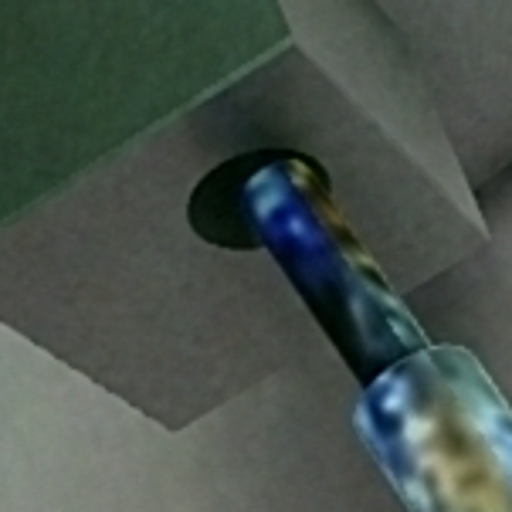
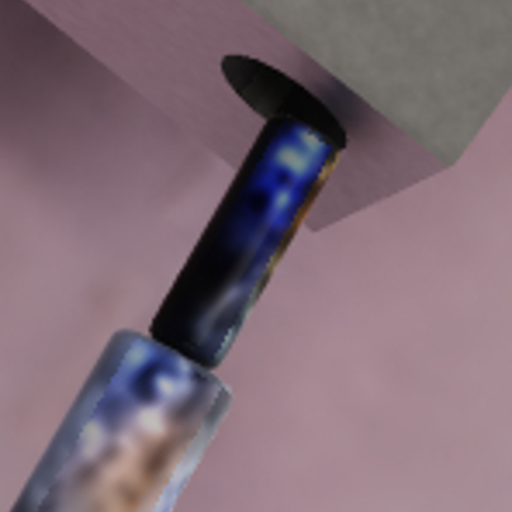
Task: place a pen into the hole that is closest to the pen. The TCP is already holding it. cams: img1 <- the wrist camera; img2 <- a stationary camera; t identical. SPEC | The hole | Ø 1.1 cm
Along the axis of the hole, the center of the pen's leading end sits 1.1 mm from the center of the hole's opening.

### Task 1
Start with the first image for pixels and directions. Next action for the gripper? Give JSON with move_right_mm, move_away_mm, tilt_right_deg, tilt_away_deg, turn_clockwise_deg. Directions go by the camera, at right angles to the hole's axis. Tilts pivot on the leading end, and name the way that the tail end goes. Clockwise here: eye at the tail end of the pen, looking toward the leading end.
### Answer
{"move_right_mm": -1.2, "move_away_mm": 3.2, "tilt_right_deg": -12, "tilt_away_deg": -9, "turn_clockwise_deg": 0}
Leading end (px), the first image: (269, 180)
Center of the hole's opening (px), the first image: (259, 200)
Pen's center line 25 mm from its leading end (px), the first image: (450, 446)
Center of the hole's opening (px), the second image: (284, 103)
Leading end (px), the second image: (309, 128)
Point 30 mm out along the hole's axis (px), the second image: (52, 422)
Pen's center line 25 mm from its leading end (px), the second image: (138, 426)
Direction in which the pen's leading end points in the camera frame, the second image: [0.50, -0.86, 0.07]
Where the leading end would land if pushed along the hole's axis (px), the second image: (318, 115)
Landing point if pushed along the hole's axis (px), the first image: (264, 169)
